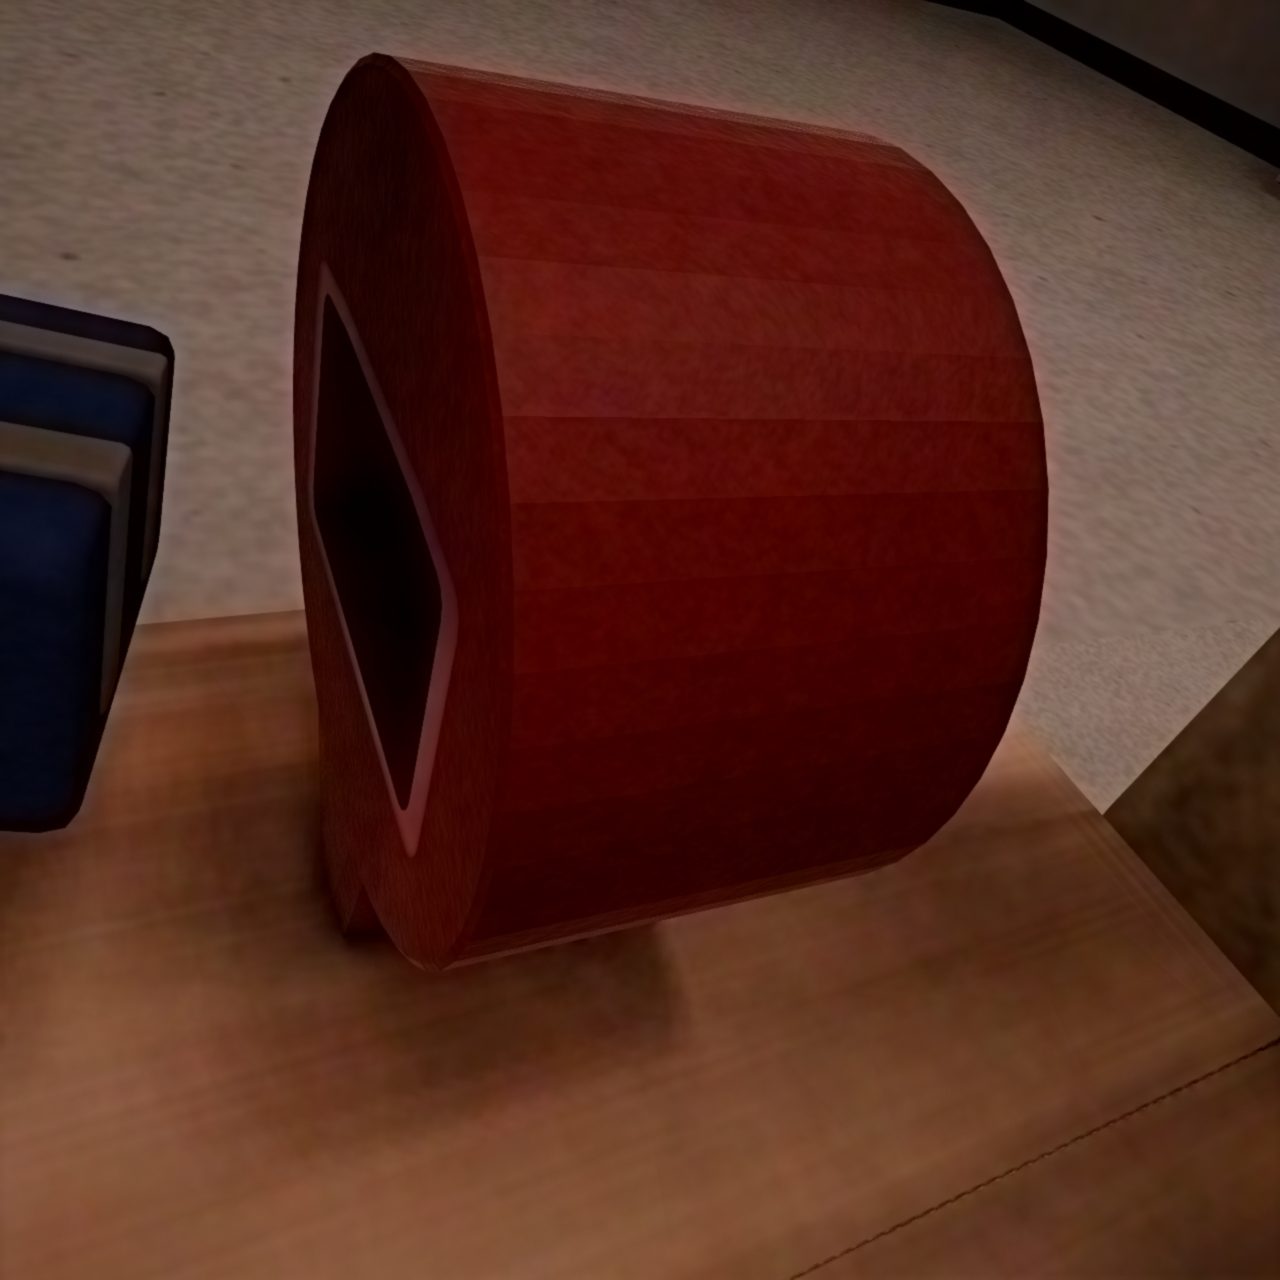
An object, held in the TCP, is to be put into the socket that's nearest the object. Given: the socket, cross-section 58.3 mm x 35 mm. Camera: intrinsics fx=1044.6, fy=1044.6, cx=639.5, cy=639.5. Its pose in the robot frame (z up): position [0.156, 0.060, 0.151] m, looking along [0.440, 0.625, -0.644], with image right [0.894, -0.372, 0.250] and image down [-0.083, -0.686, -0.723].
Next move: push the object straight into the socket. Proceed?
Not yet. Swing the object's rear end 12° down in the image and 7° towards the camera, pivoting on its leading end. Turn it 9° clockwise, as seen from its rear end. Then push it straight in.

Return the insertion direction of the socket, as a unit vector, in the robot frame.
[1.00, 0.00, 0.00]

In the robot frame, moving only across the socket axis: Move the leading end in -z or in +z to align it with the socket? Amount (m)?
+z, 0.0005 m

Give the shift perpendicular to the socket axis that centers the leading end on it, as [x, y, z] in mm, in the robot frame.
[0.0, 0.2, 0.5]

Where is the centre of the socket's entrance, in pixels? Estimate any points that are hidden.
(363,535)

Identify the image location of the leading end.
(137,549)

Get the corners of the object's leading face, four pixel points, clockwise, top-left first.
(184,319), (163,551), (77,844), (93,544)

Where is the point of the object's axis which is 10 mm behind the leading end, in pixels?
(31,533)

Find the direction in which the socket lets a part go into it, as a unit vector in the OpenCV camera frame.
[0.89, -0.08, 0.44]

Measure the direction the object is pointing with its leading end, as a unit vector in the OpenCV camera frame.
[0.93, 0.13, 0.35]

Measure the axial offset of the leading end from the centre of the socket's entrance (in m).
0.0238 m

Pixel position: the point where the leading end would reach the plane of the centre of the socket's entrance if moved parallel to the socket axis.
(363,540)

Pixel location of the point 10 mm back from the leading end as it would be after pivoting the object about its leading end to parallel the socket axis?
(29,553)
